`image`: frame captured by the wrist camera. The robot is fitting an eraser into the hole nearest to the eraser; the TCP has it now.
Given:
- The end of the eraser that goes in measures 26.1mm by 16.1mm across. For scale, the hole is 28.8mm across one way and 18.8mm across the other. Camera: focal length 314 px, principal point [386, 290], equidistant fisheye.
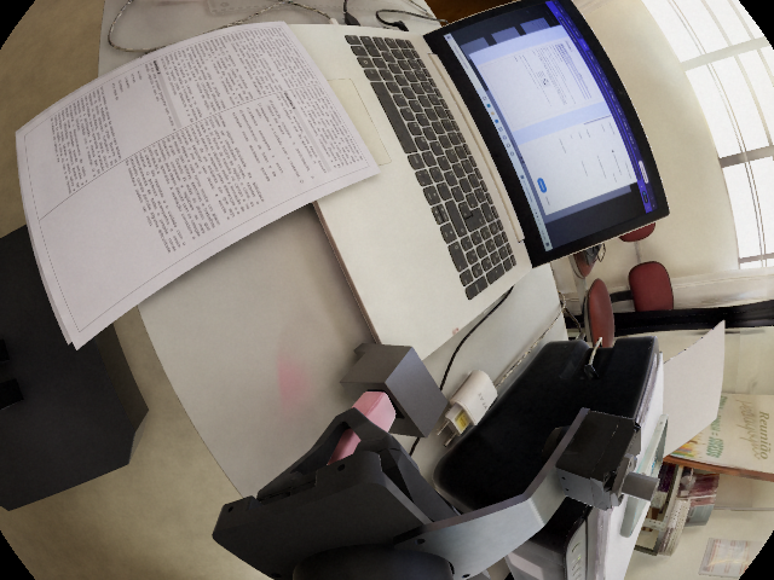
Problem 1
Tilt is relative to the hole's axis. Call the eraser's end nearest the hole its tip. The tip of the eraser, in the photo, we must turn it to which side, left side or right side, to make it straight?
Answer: right
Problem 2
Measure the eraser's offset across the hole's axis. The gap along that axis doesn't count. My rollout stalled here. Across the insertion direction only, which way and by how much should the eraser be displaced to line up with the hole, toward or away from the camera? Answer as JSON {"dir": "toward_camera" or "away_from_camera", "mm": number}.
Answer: {"dir": "away_from_camera", "mm": 8.0}
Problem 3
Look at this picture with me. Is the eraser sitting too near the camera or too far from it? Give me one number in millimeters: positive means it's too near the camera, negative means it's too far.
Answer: +8.0 mm
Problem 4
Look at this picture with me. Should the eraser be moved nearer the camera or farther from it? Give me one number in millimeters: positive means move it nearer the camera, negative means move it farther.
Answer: -8.0 mm
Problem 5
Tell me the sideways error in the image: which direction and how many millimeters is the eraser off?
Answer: Left, 3.5 mm
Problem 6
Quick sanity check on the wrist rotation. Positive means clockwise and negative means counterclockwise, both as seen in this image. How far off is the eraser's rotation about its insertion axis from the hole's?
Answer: 10°
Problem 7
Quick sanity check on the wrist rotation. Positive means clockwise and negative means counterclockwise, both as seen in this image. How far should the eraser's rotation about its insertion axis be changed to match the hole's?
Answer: -10°
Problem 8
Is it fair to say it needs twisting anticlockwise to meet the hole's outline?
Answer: Yes
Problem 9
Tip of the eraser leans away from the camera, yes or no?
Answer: Yes
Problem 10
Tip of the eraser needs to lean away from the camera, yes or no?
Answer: No
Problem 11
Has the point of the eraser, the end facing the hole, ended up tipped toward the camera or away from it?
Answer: Away from it
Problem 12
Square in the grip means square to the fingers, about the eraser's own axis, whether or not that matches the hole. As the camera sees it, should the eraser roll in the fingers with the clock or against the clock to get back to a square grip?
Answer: against the clock
